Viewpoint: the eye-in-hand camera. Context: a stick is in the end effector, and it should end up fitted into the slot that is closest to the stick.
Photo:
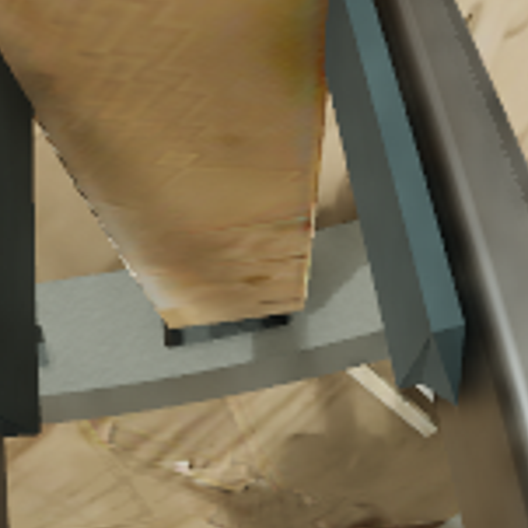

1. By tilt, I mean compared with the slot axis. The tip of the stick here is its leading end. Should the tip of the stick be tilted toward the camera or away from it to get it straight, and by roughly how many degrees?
Toward the camera, 5°

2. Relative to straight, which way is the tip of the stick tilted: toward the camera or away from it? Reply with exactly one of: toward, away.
away

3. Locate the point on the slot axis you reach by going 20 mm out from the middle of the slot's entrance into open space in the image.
[217, 294]

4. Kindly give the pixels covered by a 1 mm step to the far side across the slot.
3.6

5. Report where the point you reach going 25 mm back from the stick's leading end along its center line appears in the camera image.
[226, 274]

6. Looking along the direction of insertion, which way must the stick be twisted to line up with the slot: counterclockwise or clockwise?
counterclockwise

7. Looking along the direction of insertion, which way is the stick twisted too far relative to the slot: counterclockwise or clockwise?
clockwise

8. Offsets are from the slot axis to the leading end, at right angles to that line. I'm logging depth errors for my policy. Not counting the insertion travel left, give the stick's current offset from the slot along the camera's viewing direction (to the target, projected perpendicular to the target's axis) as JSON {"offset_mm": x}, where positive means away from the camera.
{"offset_mm": -2}

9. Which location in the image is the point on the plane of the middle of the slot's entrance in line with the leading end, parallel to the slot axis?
[238, 318]

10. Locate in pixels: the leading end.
[233, 297]

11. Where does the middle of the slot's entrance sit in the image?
[224, 315]

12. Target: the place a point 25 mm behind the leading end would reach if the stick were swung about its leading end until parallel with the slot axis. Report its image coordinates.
[225, 265]

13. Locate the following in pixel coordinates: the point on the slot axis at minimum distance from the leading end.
[217, 294]
